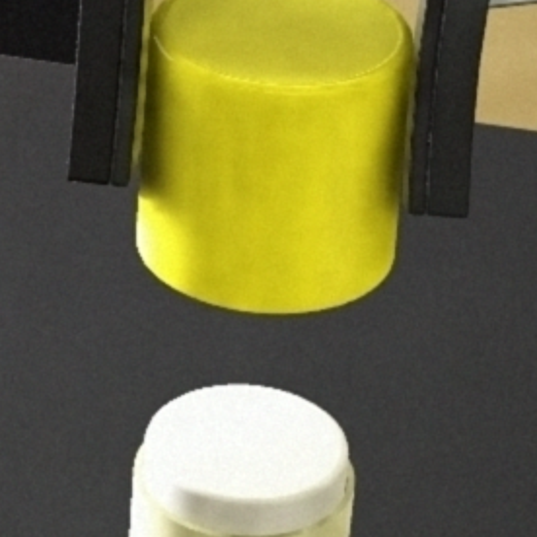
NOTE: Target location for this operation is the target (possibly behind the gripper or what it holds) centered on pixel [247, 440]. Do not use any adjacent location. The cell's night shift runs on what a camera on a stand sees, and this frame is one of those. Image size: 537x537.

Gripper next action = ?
Move the gripped cap 1.7 mm to the near side. Then push it straight on.
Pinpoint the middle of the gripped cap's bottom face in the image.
(265, 245)
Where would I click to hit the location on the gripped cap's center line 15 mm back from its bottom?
(274, 133)
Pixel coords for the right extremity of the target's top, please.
(350, 449)
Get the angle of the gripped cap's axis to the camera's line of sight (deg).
59
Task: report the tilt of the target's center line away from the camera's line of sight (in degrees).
54
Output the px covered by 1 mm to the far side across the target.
4.8
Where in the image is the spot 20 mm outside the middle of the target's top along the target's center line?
(259, 303)
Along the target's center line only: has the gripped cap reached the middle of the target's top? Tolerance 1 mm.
No
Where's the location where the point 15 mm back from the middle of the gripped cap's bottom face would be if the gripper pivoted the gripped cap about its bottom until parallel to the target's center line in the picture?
(274, 135)
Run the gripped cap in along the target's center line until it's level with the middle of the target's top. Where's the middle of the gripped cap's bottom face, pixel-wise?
(249, 432)
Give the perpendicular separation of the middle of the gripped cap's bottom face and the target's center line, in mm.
1.7
